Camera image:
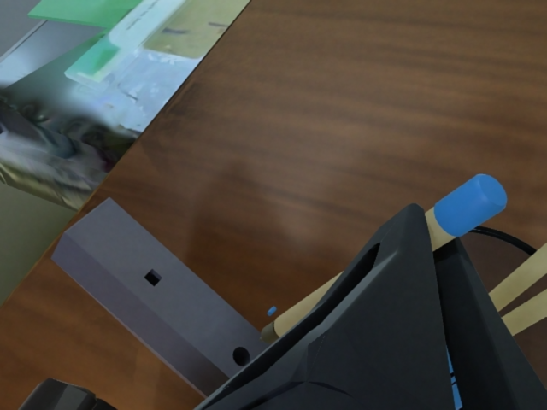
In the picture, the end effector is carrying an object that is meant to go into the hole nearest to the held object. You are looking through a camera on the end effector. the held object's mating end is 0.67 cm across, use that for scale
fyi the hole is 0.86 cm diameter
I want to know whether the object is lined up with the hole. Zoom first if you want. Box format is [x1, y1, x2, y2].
[150, 240, 320, 410]
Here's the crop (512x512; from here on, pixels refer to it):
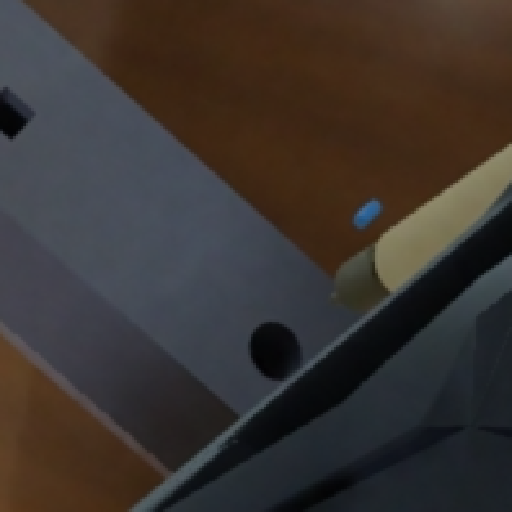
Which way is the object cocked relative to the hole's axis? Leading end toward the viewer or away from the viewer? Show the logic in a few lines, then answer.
Leading end at [333, 302]
30 mm back along its center line: [447, 226]
If it were straight, that would be at [464, 216]
The difference has a component of 18.8 px toward the viewer
At about 6.49 px/mm, that's 18.8 / 6.49 = 2.9 mm
Its back end leans asin(2.9 / 30) = 6° that way, so its leading end points away from the viewer
Answer: away
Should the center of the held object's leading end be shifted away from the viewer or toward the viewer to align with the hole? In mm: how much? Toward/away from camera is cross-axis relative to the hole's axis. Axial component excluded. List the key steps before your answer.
Leading end at [333, 302], hole at [275, 350]
Gap along the axis ≈ 30.4 mm
Pushed straight in, it lands at [225, 372]
Its miss has a component of 53.8 px toward the viewer
Scale that way ≈ 5.95 px/mm
Offset = 53.8 / 5.95 = 9.0 mm
Answer: 9.0 mm away
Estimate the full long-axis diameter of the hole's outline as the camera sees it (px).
61
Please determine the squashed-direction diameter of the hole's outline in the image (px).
50
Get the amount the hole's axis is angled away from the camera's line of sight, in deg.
34
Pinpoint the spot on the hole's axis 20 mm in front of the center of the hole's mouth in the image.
[345, 306]
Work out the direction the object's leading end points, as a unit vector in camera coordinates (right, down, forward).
[-0.45, 0.49, 0.75]
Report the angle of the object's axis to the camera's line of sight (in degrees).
31
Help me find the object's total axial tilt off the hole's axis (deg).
6
